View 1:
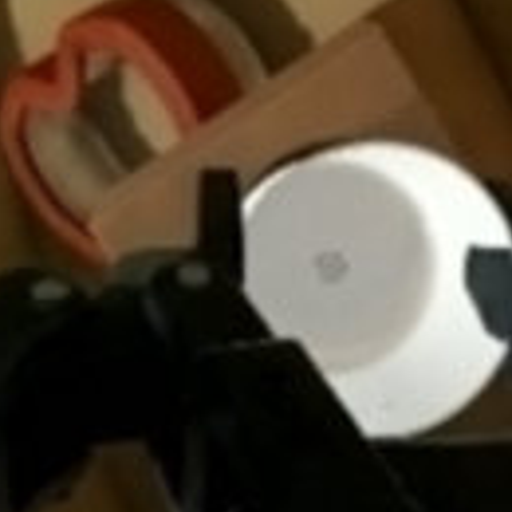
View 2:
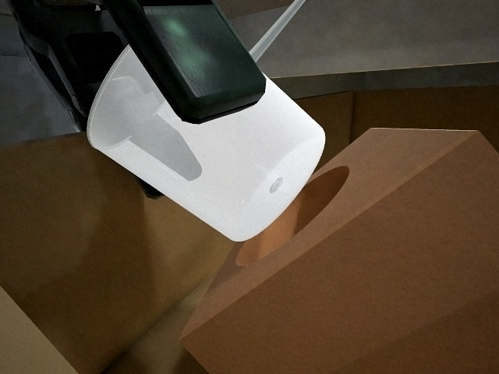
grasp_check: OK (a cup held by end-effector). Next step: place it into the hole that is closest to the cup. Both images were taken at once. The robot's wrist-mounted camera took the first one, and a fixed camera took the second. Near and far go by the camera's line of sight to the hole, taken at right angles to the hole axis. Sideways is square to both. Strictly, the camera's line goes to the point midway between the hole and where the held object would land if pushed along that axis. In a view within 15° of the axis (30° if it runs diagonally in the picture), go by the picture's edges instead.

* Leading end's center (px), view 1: (330, 266)
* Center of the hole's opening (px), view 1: (339, 247)
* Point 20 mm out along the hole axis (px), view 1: (356, 278)
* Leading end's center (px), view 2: (277, 186)
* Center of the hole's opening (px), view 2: (289, 213)
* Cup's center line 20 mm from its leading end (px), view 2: (228, 147)
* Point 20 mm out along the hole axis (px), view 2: (249, 168)
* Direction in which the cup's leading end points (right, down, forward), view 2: [0.78, 0.60, 0.18]
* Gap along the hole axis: 9.4 mm
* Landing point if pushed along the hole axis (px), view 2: (296, 208)
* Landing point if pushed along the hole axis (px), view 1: (323, 252)
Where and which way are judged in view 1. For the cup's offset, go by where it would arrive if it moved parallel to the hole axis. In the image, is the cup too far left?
Yes
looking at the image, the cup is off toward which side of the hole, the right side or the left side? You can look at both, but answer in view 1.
the left side
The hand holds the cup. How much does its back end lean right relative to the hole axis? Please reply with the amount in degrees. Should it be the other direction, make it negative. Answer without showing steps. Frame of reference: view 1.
5.9
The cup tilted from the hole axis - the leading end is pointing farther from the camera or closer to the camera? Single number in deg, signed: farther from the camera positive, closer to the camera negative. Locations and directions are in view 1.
12.4
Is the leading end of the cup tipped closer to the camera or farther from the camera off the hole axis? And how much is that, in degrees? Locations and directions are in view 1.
12.4 degrees farther
